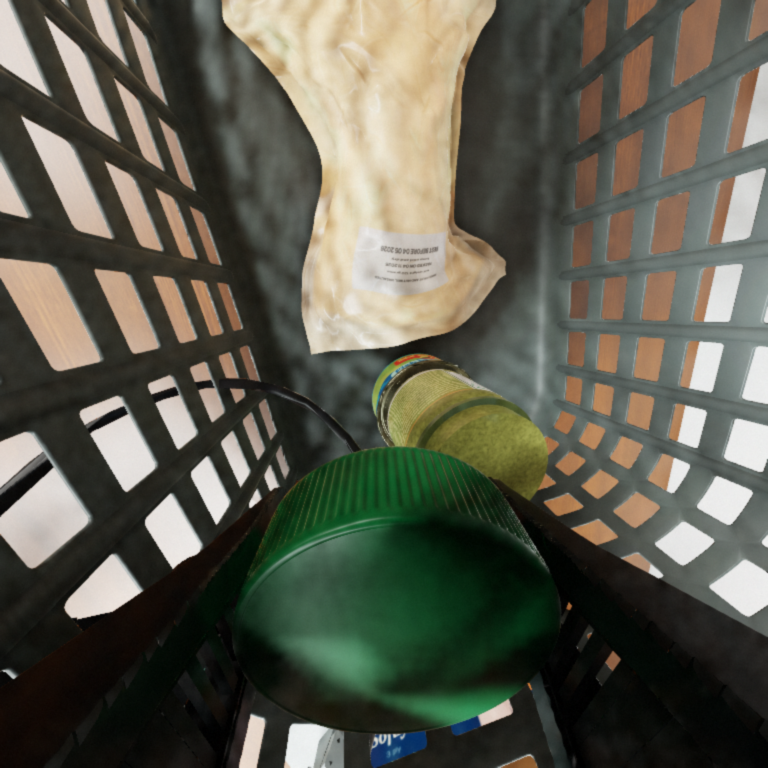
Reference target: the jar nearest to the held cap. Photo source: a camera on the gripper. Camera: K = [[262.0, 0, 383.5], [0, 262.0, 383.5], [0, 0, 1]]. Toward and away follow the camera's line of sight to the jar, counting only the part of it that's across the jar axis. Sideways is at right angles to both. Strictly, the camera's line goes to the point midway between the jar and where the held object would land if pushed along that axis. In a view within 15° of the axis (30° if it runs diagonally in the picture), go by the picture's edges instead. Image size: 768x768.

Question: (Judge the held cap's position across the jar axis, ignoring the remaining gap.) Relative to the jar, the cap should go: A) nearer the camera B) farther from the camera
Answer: B

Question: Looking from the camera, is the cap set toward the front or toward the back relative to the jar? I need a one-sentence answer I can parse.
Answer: It is set toward the front.

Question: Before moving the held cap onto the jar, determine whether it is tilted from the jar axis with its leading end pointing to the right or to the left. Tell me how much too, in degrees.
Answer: Right, 7.8°

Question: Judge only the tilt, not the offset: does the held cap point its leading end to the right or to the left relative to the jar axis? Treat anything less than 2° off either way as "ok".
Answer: Right

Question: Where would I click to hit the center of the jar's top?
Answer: (490, 475)

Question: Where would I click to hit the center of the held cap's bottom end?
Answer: (392, 552)

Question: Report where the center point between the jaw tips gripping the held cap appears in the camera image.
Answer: (387, 499)

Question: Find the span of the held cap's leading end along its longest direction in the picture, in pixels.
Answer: 247 px

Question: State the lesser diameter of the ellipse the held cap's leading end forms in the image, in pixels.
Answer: 187 px

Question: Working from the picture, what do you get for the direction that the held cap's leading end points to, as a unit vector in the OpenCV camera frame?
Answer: [-0.04, -0.31, 0.95]

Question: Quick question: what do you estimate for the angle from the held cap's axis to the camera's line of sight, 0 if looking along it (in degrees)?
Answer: 50.9°

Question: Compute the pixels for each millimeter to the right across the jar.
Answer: 2.2

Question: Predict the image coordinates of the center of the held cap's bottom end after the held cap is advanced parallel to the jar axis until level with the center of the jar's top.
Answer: (373, 471)

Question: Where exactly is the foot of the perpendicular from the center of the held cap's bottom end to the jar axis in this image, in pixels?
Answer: (555, 546)

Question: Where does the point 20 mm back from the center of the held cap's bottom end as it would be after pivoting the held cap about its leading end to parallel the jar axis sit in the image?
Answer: (414, 643)
